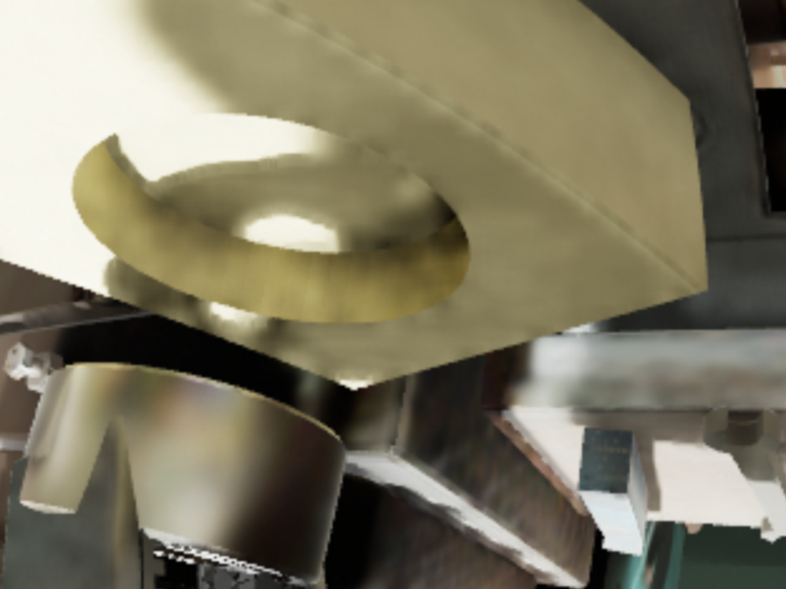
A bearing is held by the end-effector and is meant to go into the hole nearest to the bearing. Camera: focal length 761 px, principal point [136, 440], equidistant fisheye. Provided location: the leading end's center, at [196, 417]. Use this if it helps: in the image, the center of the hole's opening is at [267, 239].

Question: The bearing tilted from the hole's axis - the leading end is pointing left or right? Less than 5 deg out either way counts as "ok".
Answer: ok

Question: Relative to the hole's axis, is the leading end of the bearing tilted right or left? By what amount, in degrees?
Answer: Right, 1 deg

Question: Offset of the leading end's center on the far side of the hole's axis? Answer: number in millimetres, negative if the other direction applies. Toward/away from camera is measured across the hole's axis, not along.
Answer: 29

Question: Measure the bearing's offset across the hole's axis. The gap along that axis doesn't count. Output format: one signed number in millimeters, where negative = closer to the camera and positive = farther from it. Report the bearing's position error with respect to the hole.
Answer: 29
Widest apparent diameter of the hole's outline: 406 px
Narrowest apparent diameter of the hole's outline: 194 px
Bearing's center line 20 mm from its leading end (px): [165, 537]
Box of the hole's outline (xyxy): [71, 113, 470, 323]
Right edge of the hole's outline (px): [457, 288]
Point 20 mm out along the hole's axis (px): [237, 378]
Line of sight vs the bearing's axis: 77 deg
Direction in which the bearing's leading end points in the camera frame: [0.25, -0.95, 0.18]
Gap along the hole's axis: 19 mm
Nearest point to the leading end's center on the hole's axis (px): [238, 373]
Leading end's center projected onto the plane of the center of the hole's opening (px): [221, 309]
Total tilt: 1 deg
